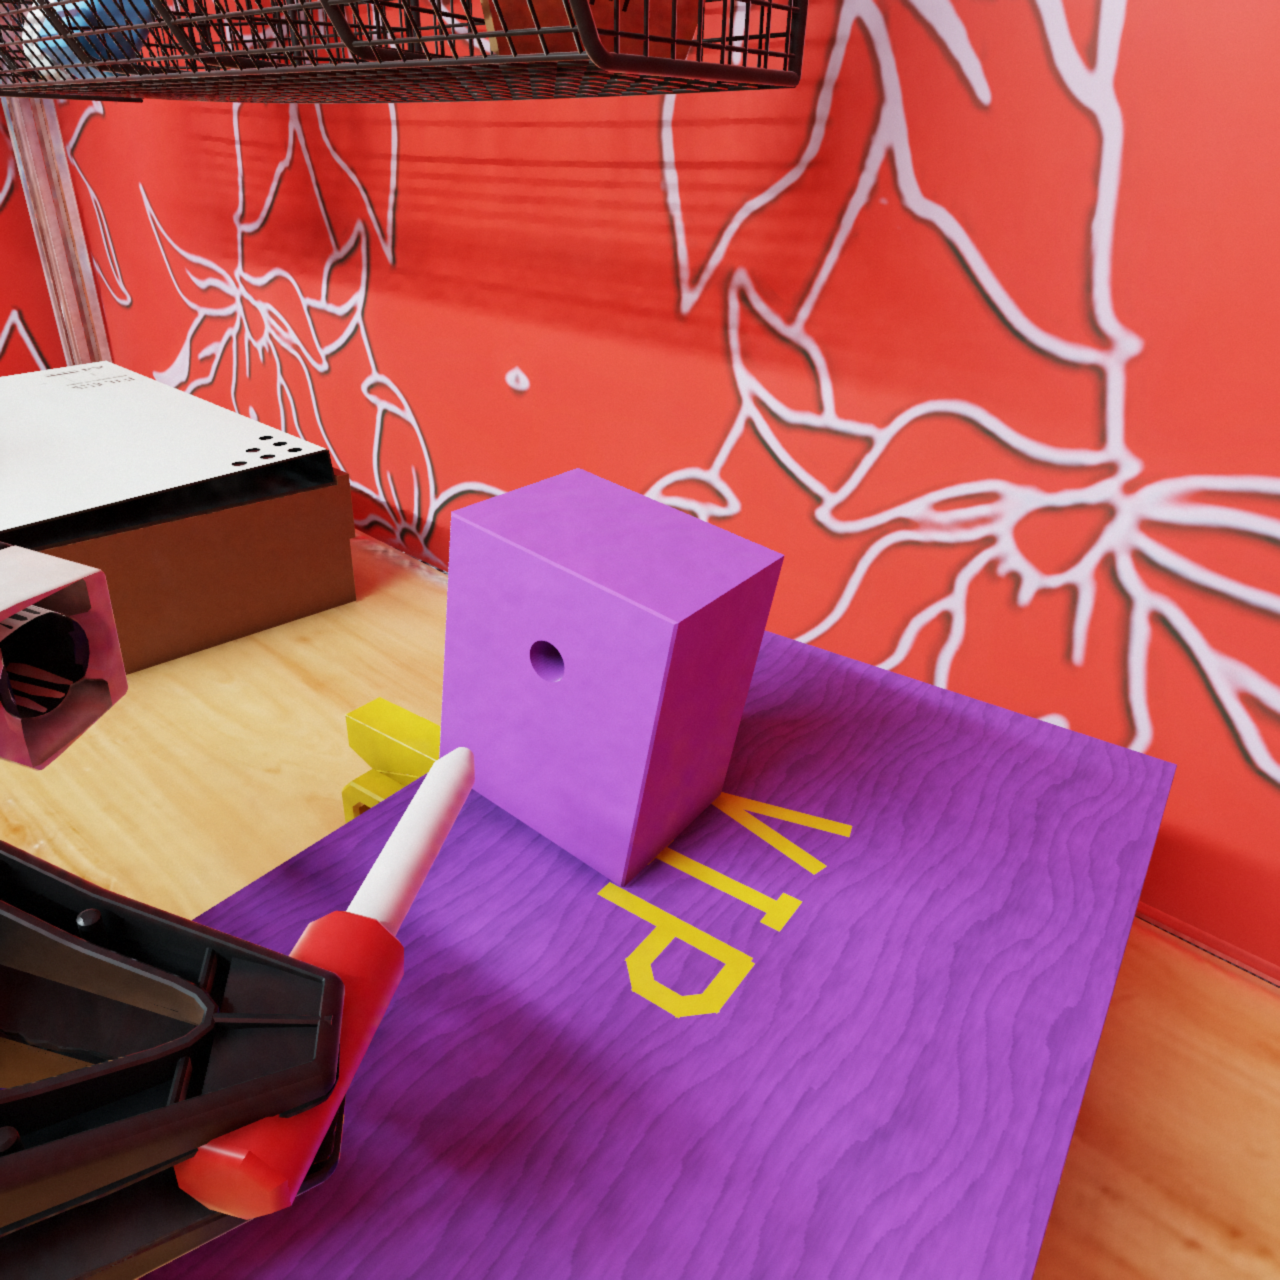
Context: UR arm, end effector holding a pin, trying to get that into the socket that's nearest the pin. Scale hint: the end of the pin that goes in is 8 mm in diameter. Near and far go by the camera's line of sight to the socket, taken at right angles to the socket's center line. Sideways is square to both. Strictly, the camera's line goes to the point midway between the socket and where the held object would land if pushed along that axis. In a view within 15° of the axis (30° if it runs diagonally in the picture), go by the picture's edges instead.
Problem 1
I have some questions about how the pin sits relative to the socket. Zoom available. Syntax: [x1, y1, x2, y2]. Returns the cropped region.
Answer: [310, 470, 790, 950]
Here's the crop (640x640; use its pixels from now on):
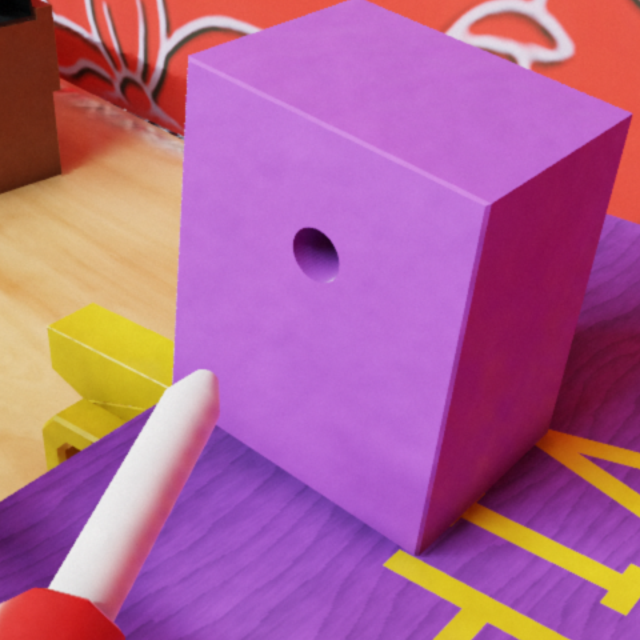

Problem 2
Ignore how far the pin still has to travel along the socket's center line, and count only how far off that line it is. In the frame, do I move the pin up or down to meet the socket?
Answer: up

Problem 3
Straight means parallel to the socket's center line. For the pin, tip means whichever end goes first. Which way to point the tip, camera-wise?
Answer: Toward the camera.

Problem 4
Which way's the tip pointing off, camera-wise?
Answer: Away from the camera.

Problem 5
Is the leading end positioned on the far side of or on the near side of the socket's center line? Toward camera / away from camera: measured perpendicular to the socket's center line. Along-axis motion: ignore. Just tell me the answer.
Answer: Near side

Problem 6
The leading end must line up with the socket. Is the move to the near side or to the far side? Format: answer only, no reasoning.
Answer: Far side

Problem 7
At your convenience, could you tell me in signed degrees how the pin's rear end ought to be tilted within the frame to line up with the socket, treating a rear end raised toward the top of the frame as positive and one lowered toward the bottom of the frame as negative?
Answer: +19.4°

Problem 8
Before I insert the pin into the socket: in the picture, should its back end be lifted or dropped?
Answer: Lifted
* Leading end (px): x=206, y=379
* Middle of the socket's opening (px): x=315, y=255
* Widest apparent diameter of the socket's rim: 60 px
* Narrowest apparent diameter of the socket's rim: 41 px
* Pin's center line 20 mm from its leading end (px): x=150, y=479
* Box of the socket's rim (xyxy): [292, 227, 339, 283]
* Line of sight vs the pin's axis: 43.9°
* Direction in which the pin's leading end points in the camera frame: [0.18, -0.51, 0.84]
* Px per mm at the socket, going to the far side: 4.3
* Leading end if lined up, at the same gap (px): x=172, y=338
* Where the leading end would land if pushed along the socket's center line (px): x=346, y=290
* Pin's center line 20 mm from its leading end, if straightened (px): x=92, y=451
